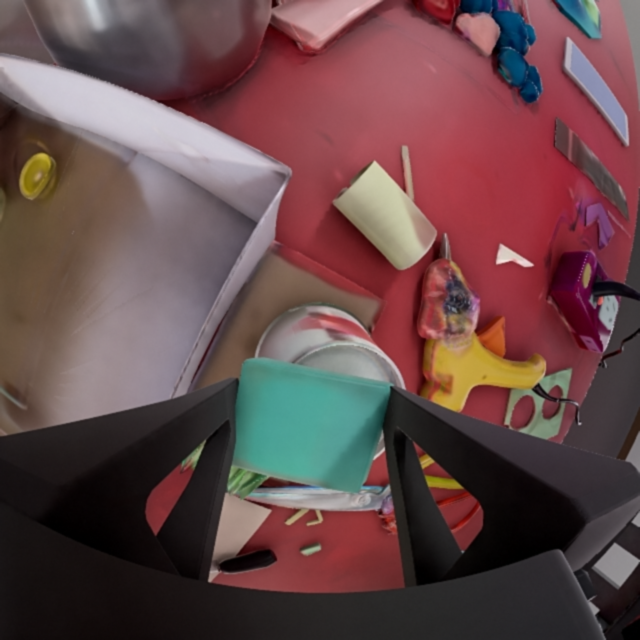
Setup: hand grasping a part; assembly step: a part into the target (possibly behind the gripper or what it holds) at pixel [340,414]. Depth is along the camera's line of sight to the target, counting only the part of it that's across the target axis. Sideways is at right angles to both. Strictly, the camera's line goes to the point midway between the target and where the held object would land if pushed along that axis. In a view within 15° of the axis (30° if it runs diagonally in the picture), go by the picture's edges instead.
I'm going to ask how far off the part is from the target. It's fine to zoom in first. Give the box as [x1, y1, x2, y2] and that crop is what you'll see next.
[180, 240, 550, 610]
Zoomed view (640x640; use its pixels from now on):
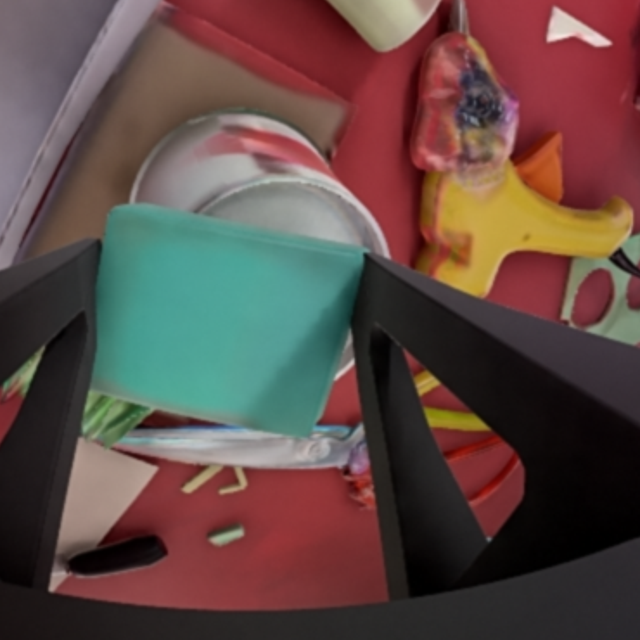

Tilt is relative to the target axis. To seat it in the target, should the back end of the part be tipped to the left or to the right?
right

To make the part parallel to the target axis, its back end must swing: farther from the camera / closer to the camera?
farther

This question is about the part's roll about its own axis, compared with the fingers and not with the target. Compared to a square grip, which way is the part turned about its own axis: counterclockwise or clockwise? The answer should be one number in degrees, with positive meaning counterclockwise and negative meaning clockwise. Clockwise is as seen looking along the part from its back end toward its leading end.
-9

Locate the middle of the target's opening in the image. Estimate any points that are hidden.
[278, 301]

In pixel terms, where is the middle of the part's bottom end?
[232, 322]

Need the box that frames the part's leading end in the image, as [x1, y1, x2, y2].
[102, 198, 373, 420]

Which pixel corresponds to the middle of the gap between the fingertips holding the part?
[229, 277]

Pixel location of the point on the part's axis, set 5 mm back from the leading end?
[232, 333]

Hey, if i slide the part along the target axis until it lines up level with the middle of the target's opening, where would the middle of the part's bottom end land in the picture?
[226, 307]
